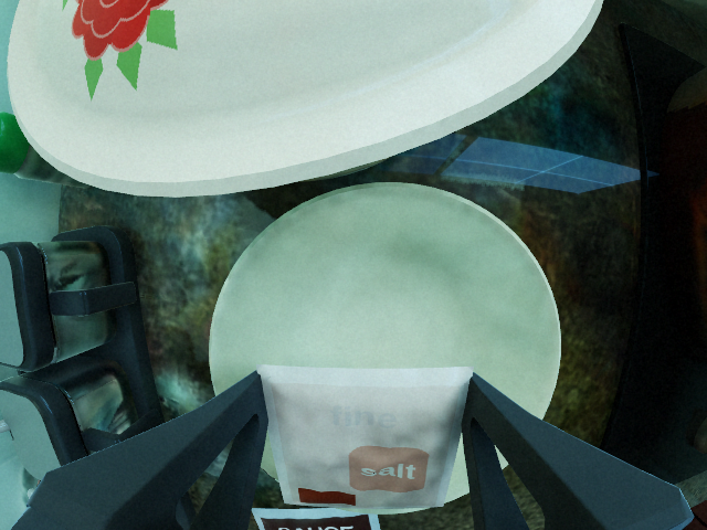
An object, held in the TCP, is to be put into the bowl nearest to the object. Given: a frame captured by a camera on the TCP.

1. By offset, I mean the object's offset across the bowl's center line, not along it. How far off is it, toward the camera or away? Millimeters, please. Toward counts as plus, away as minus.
-14.2 mm

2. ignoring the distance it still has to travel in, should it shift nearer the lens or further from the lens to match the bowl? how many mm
nearer the lens, 14.2 mm

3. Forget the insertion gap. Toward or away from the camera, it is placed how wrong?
Too far away from the camera

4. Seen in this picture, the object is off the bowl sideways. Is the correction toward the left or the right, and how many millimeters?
Toward the right, 10.2 mm

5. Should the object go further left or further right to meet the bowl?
right

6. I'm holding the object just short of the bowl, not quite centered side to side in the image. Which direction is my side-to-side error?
Leftward.

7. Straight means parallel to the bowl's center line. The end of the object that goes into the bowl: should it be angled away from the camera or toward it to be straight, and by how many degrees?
Away from the camera, 12°

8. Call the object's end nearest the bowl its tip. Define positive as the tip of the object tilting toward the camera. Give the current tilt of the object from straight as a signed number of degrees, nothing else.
12
